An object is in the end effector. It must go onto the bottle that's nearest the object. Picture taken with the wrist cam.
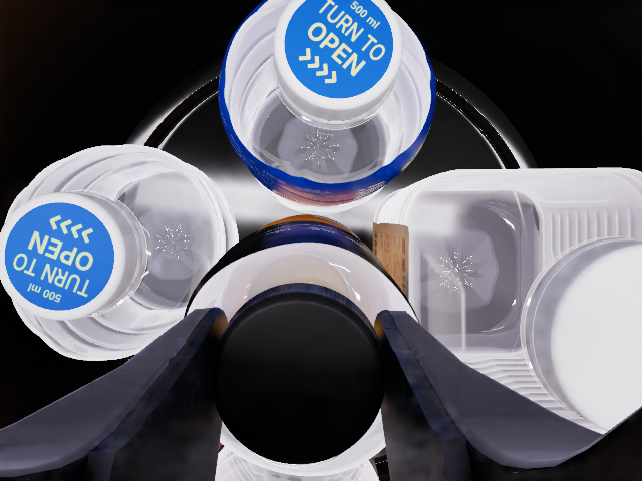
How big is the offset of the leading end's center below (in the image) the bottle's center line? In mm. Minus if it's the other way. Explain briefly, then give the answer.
Leading end at (299, 364), bottle at (294, 405)
Gap along the axis ≈ 4.1 mm
Pushed straight on, it lands at (300, 360)
Its miss has a component of 44.9 px up in the image
Scale that way ≈ 5.32 px/mm
Offset = 44.9 / 5.32 = 8.4 mm
Answer: -8.4

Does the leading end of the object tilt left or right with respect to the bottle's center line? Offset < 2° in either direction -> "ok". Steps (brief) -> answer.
Leading end at (299, 364)
10 mm back along its center line: (298, 378)
If it were straight, that would be at (297, 375)
The difference has a component of 0.4 px right
At about 5.93 px/mm, that's 0.4 / 5.93 = 0.1 mm
Its rear end leans asin(0.1 / 10) = 1° that way, so its leading end points left
Answer: ok

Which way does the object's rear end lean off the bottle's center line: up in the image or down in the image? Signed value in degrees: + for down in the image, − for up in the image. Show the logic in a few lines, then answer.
Leading end at (299, 364)
10 mm back along its center line: (298, 378)
If it were straight, that would be at (297, 375)
The difference has a component of 2.7 px down in the image
At about 5.9 px/mm, that's 2.7 / 5.9 = 0.5 mm
Its rear end leans asin(0.5 / 10) = 3° that way, so its leading end points up in the image
Answer: 3
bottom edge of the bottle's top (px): (294, 471)
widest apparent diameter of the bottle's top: 133 px
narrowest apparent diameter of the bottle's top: 129 px
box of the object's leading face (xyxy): [216, 282, 382, 445]
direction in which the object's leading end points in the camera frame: [0.00, -0.07, 1.00]
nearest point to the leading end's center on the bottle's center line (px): (294, 410)
